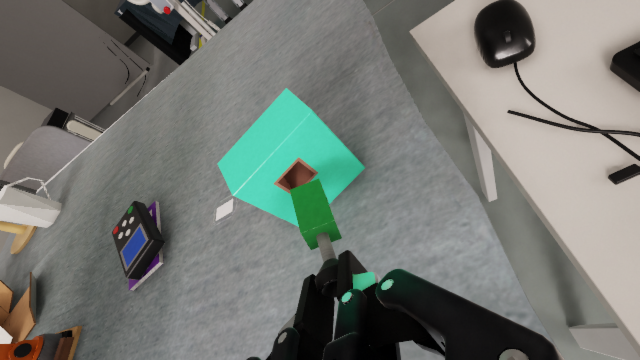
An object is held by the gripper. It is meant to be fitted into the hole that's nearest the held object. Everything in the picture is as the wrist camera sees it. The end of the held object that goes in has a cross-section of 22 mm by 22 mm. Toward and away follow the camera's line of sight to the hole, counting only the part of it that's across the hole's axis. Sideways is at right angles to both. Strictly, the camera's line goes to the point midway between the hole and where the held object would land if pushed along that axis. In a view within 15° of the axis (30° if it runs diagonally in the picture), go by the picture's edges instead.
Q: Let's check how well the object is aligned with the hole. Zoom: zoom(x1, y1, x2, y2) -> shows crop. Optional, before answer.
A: zoom(190, 120, 400, 330)
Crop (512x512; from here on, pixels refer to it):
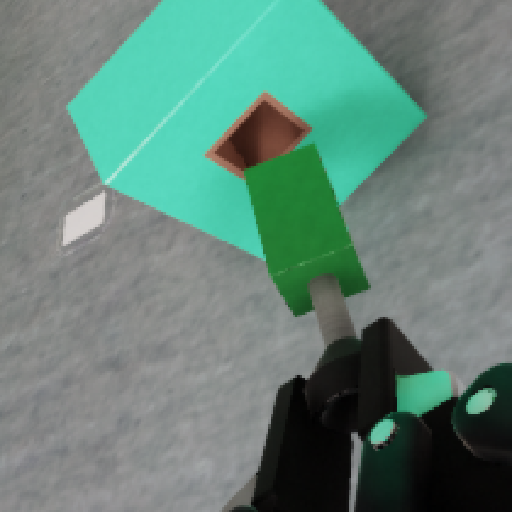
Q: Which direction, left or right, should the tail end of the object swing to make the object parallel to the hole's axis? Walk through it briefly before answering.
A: Leading end at [289, 179]
50 mm back along its center line: [335, 322]
If it were straight, that would be at [383, 300]
The difference has a component of 51.6 px left
At about 4.05 px/mm, that's 51.6 / 4.05 = 12.7 mm
Its tail end leans asin(12.7 / 50) = 15° that way, so its leading end points right
=> right
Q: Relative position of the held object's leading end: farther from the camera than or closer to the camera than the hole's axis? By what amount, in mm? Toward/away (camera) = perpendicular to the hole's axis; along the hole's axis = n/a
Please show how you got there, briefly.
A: Leading end at [289, 179], hole at [260, 141]
Gap along the axis ≈ 21.4 mm
Pushed straight in, it lands at [258, 138]
Its miss has a component of 4.0 px closer to the camera
Scale that way ≈ 2.19 px/mm
Offset = 4.0 / 2.19 = 1.8 mm
=> closer, 1.8 mm
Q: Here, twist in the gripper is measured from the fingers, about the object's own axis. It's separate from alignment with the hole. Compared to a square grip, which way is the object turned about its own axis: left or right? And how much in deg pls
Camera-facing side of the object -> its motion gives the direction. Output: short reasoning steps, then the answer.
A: Across its leading end, its midline runs from [255, 192] to [324, 165]
Square in the fingers, that would run from [261, 199] to [318, 158]
So it's rolled about 20° right
=> right, 20°
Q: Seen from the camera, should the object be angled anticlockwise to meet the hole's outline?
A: Yes
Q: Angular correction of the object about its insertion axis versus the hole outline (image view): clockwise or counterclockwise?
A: counterclockwise
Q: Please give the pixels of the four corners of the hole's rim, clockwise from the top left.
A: [264, 99], [304, 130], [257, 179], [213, 152]
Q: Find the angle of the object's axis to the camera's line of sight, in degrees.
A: 48°
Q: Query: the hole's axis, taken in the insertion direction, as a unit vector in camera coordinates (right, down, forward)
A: [-0.49, -0.58, 0.65]
